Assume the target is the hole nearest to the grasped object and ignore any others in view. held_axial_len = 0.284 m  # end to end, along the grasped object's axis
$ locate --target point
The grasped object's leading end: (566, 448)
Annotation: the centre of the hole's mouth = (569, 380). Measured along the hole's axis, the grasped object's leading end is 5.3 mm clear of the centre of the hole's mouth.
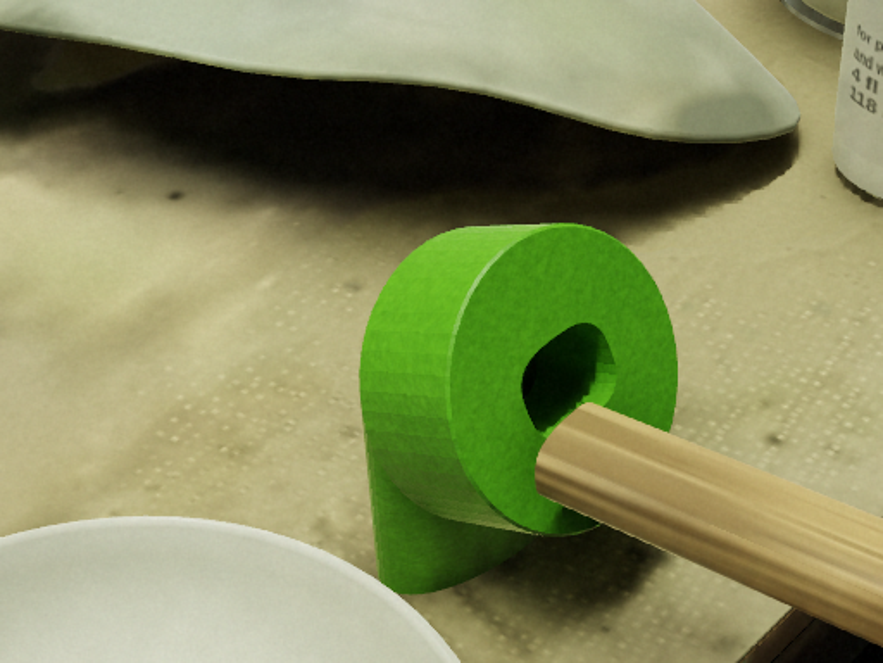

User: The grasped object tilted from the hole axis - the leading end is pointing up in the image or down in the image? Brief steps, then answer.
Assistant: Leading end at (566, 448)
50 mm back along its center line: (788, 542)
If it were straight, that would be at (754, 469)
The difference has a component of 72.2 px down in the image
At about 5.49 px/mm, that's 72.2 / 5.49 = 13.2 mm
Its back end leans asin(13.2 / 50) = 15° that way, so its leading end points up in the image
Final answer: Up
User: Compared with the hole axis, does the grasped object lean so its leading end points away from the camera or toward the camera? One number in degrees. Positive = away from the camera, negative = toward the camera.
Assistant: -20
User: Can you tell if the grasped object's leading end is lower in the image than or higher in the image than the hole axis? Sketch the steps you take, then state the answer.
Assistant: Leading end at (566, 448), hole at (569, 380)
Gap along the axis ≈ 5.3 mm
Pushed straight in, it lands at (548, 446)
Its miss has a component of 67.8 px down in the image
Scale that way ≈ 4.9 px/mm
Offset = 67.8 / 4.9 = 13.8 mm
Final answer: Lower
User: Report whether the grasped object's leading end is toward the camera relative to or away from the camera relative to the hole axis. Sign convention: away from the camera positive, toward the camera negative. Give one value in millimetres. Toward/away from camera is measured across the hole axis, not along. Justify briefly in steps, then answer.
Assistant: Leading end at (566, 448), hole at (569, 380)
Gap along the axis ≈ 5.3 mm
Pushed straight in, it lands at (548, 446)
Its miss has a component of 15.5 px toward the camera
Scale that way ≈ 3.63 px/mm
Offset = 15.5 / 3.63 = 4.3 mm
Final answer: -4.3
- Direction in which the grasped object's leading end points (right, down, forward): [-0.80, -0.32, 0.52]
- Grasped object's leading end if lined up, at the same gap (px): (587, 381)
